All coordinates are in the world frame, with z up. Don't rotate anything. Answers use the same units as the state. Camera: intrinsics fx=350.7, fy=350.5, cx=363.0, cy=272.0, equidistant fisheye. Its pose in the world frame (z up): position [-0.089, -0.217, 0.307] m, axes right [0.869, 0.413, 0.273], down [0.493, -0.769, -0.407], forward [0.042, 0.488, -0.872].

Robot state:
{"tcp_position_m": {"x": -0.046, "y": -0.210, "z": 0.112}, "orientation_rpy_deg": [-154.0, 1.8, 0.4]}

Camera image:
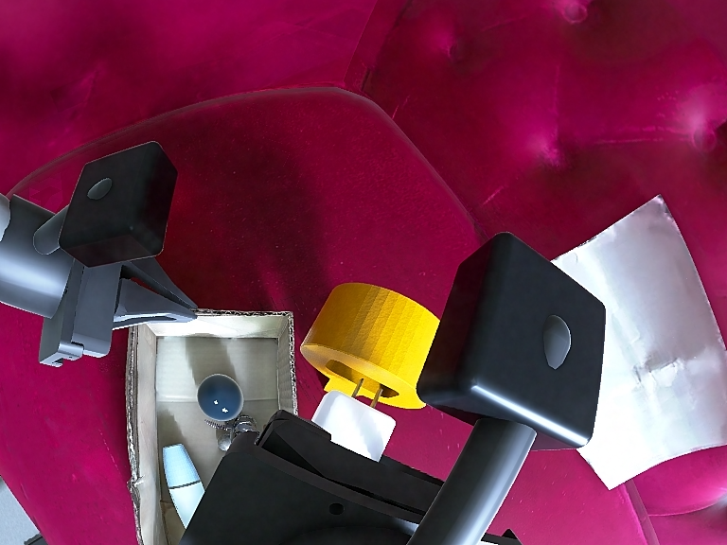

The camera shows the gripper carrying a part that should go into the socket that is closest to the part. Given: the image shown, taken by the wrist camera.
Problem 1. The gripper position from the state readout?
{"x": -0.046, "y": -0.210, "z": 0.112}

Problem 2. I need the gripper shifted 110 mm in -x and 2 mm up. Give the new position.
{"x": -0.156, "y": -0.210, "z": 0.114}
